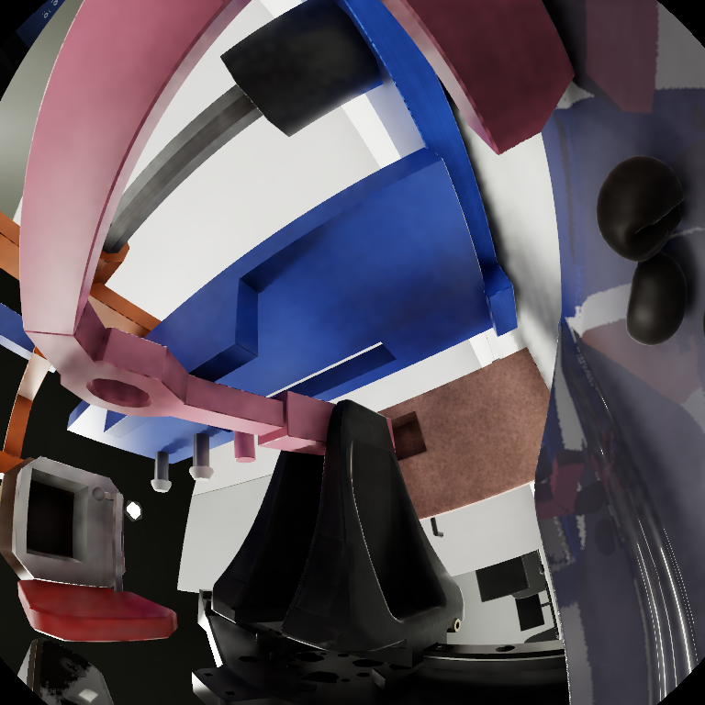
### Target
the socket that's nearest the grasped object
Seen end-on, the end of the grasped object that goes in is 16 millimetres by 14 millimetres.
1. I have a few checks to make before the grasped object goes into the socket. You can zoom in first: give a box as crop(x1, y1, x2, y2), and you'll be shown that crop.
crop(250, 290, 480, 520)
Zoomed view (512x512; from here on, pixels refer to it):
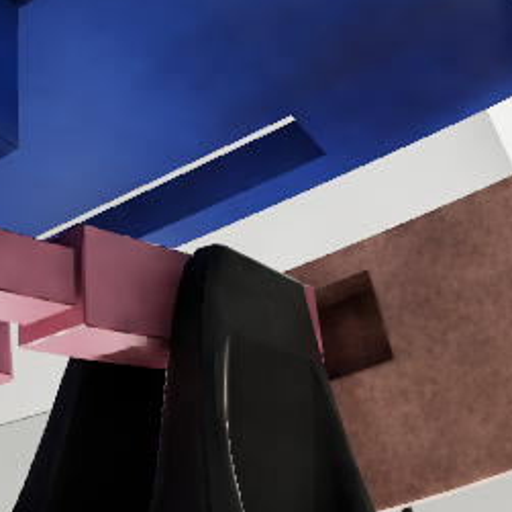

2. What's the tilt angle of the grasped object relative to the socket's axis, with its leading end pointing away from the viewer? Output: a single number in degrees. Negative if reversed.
-10

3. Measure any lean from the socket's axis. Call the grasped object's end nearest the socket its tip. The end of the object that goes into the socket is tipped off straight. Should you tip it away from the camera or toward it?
away

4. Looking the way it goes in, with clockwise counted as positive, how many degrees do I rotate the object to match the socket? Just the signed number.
-7

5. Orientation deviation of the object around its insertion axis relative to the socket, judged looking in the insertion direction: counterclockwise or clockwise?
clockwise

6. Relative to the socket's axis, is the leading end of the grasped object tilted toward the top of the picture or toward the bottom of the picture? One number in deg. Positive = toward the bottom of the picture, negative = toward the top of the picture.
-10

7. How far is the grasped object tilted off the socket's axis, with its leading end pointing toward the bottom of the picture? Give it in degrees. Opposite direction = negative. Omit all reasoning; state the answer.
-10

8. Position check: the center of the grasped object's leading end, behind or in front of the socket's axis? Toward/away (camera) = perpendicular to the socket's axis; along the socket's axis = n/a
Behind

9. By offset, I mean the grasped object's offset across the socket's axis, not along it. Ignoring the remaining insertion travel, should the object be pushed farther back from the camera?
No.

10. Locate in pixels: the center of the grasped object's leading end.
[284, 334]

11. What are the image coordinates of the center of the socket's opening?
[331, 331]

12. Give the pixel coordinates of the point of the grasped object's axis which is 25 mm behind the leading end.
[188, 317]

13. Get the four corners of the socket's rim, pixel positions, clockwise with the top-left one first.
[274, 305], [367, 268], [394, 359], [294, 393]

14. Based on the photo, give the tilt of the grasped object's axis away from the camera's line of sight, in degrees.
38

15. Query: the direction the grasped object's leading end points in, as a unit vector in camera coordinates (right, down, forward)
[0.67, 0.30, 0.68]

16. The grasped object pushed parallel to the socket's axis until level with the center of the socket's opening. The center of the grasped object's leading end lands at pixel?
[315, 347]

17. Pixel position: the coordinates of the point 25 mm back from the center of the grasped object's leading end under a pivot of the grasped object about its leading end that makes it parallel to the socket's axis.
[218, 303]
